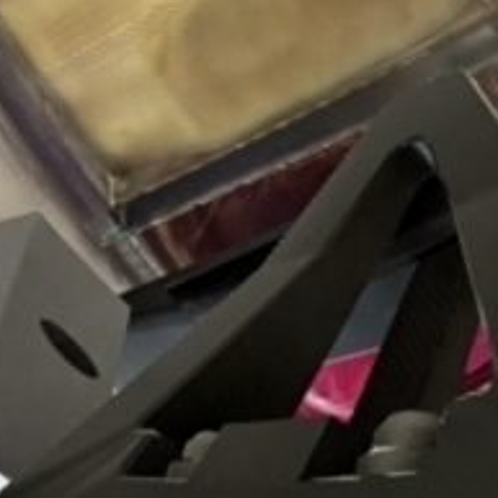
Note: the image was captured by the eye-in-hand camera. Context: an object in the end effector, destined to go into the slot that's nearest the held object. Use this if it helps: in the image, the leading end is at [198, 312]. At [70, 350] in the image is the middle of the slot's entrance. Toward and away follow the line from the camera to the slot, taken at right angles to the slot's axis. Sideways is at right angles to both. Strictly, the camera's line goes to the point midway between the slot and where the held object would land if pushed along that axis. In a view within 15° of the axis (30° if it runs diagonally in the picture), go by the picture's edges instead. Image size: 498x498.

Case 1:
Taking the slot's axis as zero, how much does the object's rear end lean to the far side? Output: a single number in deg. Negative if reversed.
-12
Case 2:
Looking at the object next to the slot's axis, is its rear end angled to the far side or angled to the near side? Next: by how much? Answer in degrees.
Near side, 12 deg
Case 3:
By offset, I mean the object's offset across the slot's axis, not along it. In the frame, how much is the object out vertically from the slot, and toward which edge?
2.8 mm, toward the top edge
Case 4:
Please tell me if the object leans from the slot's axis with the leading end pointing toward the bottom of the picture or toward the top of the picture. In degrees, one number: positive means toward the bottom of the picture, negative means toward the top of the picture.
7
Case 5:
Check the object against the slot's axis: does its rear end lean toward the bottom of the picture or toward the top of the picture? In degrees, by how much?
Up, 7 deg
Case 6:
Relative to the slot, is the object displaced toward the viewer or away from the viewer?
Away from the viewer
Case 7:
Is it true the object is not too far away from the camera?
No
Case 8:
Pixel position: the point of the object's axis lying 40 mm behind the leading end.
[387, 232]
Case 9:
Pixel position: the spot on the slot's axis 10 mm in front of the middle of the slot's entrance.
[110, 344]
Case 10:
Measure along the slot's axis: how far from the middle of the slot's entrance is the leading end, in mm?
29.1 mm
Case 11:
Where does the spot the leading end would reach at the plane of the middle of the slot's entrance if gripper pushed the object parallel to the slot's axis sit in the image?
[73, 335]
